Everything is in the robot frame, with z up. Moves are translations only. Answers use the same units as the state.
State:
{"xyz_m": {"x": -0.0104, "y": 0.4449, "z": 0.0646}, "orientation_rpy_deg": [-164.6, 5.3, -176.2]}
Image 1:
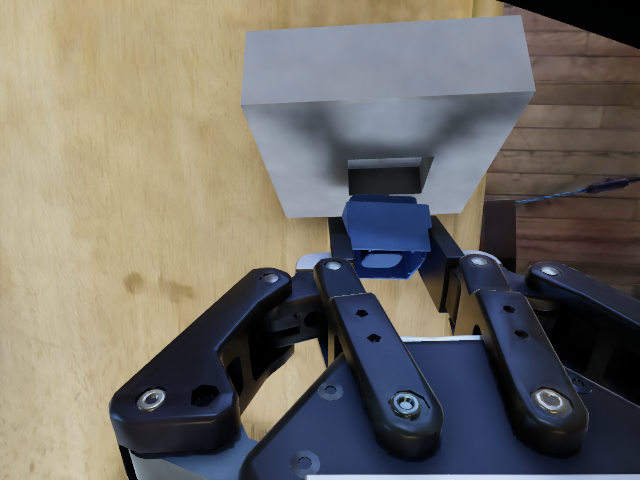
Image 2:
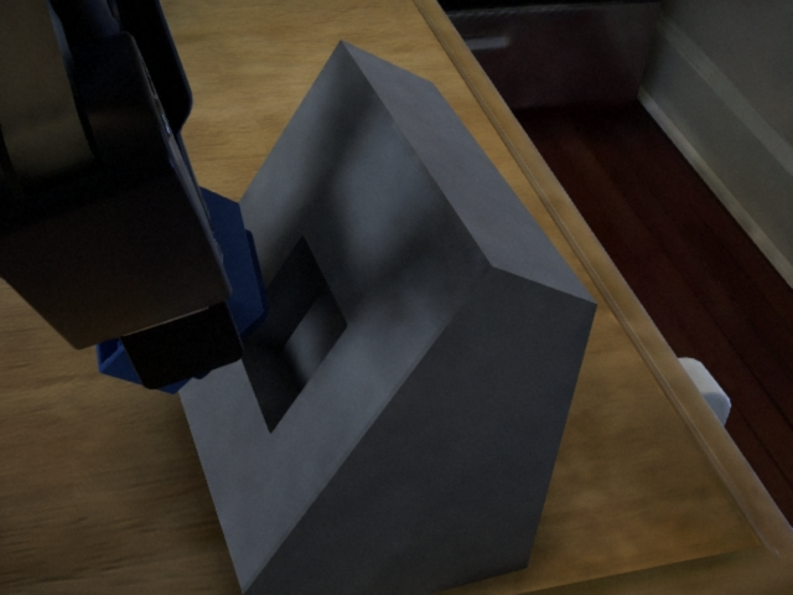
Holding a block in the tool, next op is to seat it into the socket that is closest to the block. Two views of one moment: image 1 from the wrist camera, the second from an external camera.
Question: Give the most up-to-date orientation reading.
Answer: [-164.6, 5.3, -176.2]
